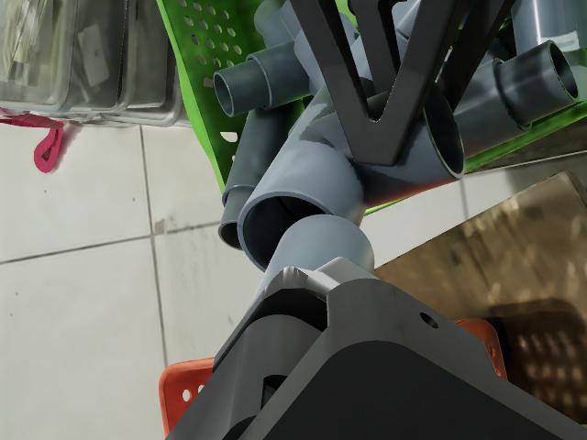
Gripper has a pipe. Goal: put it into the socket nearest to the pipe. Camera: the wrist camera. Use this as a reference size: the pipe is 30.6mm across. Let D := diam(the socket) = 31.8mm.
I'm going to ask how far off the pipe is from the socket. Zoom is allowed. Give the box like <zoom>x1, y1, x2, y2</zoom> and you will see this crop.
<zoom>160, 70, 510, 420</zoom>
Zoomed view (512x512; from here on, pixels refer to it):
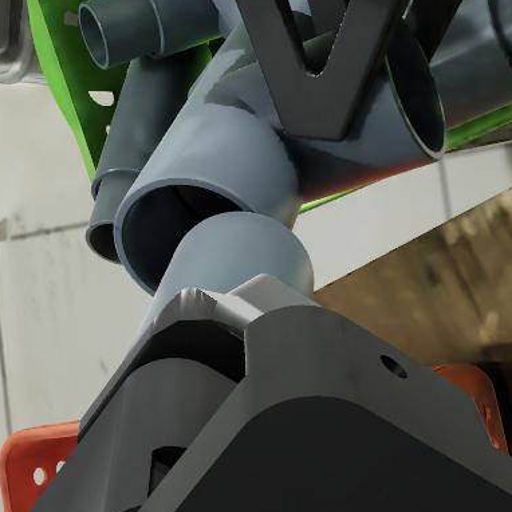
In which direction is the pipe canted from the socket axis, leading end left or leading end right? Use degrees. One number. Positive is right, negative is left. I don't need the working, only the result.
-2
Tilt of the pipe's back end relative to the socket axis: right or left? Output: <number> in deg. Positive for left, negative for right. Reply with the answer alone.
-2
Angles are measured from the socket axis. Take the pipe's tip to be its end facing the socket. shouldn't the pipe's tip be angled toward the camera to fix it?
yes
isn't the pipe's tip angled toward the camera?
no
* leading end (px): x=241, y=279
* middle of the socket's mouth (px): x=193, y=249
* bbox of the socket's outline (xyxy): [123, 186, 265, 308]
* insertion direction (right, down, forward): [0.28, -0.54, 0.79]
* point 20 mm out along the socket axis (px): x=165, y=304
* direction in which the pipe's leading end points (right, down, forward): [0.15, -0.33, 0.93]
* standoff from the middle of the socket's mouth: 7.2 mm
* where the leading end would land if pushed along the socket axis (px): x=250, y=259
